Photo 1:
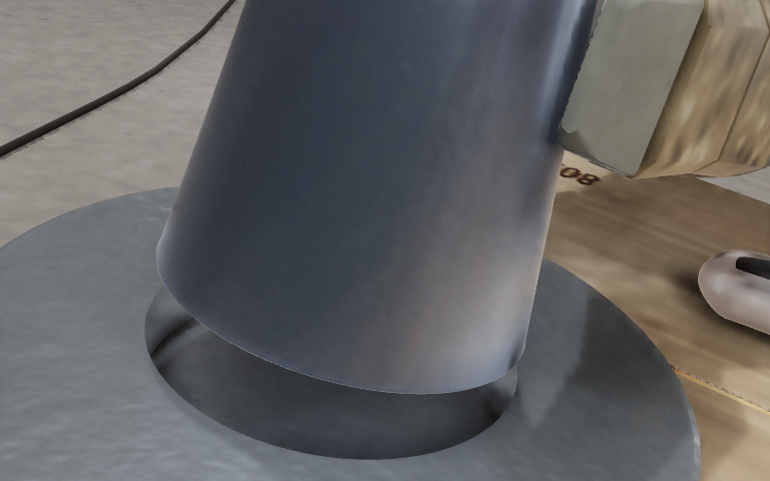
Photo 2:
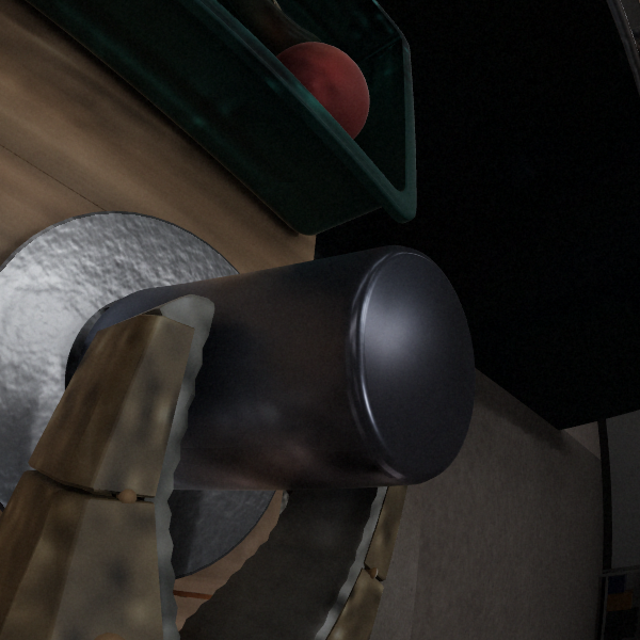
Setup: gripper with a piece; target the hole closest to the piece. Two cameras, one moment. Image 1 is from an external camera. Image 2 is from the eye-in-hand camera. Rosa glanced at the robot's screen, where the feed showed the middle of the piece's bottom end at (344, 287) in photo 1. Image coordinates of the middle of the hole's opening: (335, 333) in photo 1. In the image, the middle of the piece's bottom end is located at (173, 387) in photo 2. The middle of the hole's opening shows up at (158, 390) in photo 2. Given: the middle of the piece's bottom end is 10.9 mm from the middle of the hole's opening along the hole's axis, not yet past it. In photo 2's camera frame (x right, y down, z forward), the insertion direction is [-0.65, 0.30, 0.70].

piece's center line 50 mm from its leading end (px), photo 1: (413, 45)
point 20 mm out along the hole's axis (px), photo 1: (350, 248)
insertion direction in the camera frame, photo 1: [-0.17, 0.88, 0.44]
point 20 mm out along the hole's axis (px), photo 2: (187, 383)
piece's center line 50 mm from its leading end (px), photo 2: (260, 381)
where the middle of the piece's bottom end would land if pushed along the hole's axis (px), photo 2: (157, 391)
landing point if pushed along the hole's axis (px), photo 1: (336, 333)
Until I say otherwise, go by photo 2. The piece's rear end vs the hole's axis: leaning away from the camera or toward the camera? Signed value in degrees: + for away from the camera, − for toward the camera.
-5
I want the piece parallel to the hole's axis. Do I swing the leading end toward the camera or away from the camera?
toward
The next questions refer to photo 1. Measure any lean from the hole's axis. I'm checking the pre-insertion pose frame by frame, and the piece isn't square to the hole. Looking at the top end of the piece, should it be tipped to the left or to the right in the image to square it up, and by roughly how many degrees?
To the left, about 5°
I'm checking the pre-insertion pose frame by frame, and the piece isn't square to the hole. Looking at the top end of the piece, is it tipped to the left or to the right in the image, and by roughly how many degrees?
To the right, about 5°
